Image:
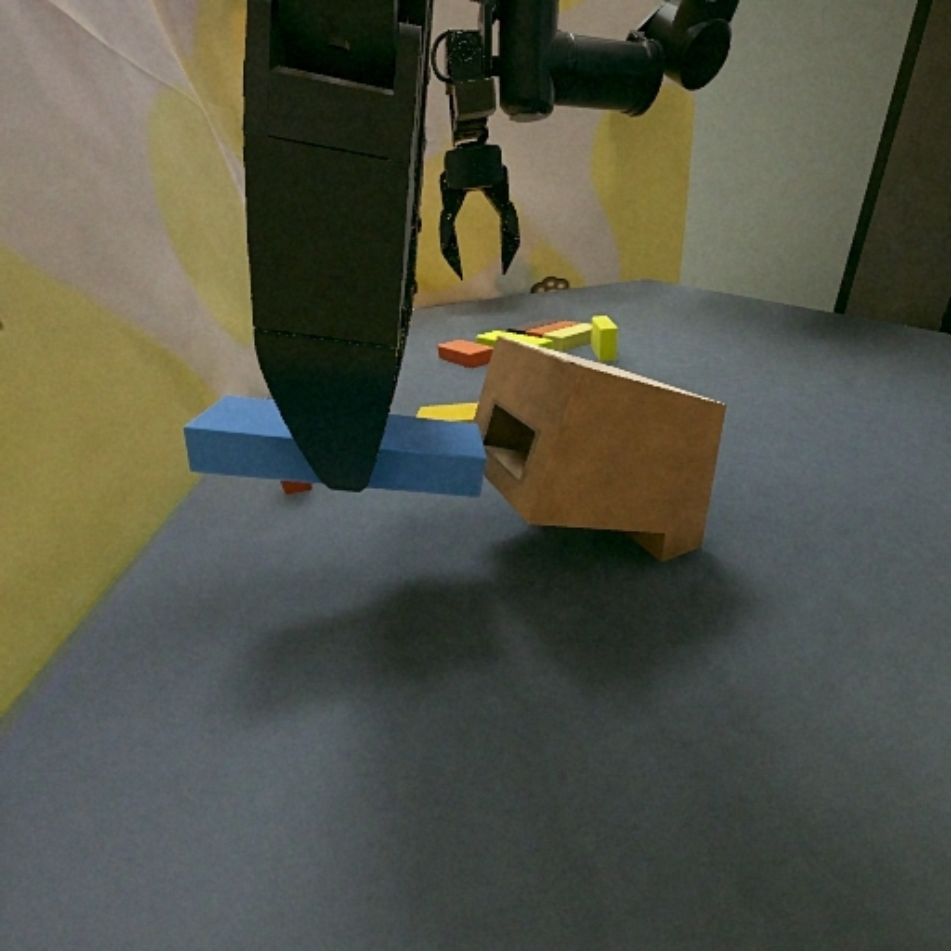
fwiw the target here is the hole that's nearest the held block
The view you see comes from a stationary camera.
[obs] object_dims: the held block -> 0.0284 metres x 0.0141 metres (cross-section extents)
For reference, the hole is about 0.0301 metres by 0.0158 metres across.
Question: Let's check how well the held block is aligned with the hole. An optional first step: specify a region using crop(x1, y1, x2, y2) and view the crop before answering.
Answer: crop(120, 230, 700, 810)
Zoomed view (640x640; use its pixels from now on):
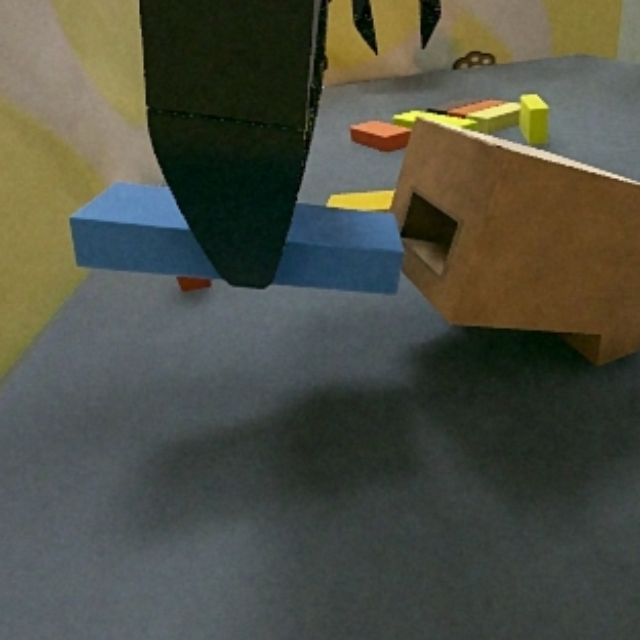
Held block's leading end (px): [396, 252]
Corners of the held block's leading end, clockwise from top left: [395, 213], [405, 251], [396, 296], [388, 252]
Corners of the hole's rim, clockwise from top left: [413, 190], [458, 222], [440, 276], [399, 237]
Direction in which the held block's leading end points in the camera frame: [0.98, 0.09, 0.15]
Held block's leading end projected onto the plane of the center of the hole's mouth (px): [414, 254]
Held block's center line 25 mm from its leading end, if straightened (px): [315, 241]
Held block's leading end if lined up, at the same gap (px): [407, 227]
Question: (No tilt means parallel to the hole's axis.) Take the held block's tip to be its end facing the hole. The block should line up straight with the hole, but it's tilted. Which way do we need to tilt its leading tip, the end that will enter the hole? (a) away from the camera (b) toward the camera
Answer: a
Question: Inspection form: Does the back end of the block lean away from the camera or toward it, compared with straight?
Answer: The back end leans 17° away from the camera.
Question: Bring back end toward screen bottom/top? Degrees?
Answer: Toward screen top, 2°
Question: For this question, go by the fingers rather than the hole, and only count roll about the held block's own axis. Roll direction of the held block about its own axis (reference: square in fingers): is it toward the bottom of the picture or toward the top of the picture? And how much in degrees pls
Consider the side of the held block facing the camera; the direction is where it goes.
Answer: 1° down
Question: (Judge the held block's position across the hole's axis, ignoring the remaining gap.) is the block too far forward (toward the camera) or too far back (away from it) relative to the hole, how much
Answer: too far back, 5 mm
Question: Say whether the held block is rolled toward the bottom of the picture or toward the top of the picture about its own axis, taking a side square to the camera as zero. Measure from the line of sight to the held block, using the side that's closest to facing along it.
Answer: Down
